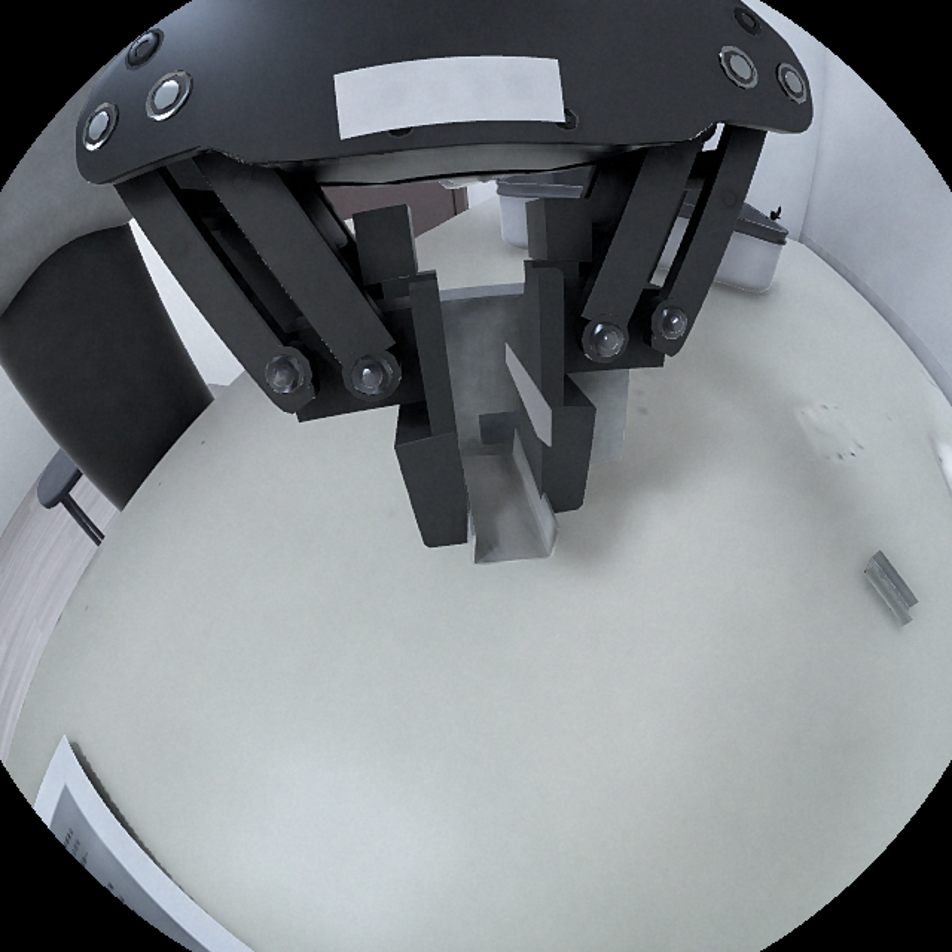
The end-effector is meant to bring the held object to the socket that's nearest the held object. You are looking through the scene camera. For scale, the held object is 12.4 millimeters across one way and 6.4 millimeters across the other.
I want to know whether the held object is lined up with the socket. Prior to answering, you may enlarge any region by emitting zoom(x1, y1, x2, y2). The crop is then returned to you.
zoom(350, 370, 590, 610)
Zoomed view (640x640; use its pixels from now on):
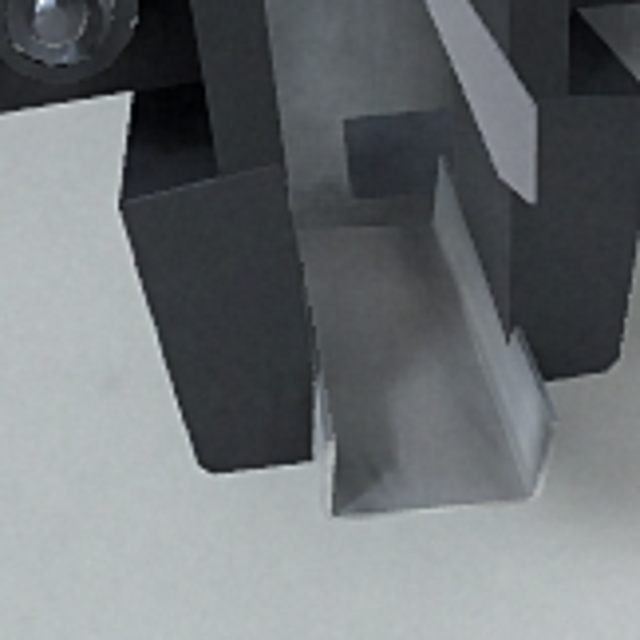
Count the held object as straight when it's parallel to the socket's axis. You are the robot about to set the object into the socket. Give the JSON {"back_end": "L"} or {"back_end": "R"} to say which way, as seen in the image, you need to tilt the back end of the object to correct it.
{"back_end": "L"}
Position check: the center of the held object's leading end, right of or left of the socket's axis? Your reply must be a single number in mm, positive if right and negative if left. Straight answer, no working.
-5.9
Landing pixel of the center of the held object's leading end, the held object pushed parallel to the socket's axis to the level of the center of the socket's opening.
(355, 160)
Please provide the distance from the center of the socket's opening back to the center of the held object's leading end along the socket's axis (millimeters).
5.7 mm
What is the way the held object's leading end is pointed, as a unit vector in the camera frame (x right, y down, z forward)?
[-0.13, -0.60, 0.79]
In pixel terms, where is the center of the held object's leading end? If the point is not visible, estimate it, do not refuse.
(360, 196)
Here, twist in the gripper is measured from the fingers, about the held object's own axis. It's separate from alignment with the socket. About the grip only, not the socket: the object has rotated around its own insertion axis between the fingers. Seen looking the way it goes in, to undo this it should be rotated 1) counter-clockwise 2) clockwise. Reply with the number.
1
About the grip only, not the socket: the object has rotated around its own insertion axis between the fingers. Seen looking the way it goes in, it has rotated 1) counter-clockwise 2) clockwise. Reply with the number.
2
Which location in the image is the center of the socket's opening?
(429, 151)
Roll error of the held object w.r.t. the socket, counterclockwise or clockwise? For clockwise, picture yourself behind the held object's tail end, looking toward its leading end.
Clockwise
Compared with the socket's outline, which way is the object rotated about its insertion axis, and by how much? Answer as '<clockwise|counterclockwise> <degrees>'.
clockwise 7
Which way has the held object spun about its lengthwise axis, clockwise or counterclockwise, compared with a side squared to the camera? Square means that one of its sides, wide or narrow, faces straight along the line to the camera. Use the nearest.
Clockwise
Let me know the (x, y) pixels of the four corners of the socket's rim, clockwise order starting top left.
(341, 118), (511, 102), (512, 184), (350, 200)
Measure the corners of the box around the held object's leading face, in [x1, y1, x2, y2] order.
[276, 156, 445, 235]
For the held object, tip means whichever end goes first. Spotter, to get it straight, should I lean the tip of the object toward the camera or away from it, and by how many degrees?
Away from the camera, 4°
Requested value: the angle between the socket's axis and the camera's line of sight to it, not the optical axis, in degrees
28°
